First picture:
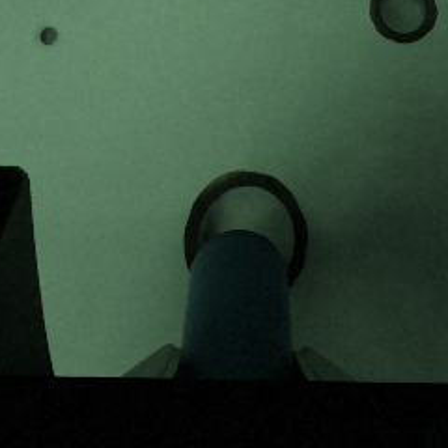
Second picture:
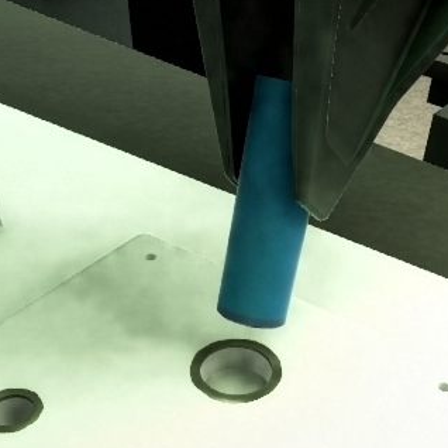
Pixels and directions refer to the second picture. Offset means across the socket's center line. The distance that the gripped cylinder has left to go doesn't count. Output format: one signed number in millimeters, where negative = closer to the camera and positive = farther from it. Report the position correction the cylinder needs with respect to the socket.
-4.3

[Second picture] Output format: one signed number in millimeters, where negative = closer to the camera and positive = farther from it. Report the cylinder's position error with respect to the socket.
4.3

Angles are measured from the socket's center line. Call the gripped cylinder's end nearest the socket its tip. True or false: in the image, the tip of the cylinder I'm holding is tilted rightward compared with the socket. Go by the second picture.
False

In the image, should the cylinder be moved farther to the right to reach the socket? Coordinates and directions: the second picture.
No

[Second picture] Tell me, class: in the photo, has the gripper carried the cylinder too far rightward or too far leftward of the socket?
It has carried it too far rightward.

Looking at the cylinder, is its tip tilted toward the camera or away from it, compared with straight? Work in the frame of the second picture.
toward
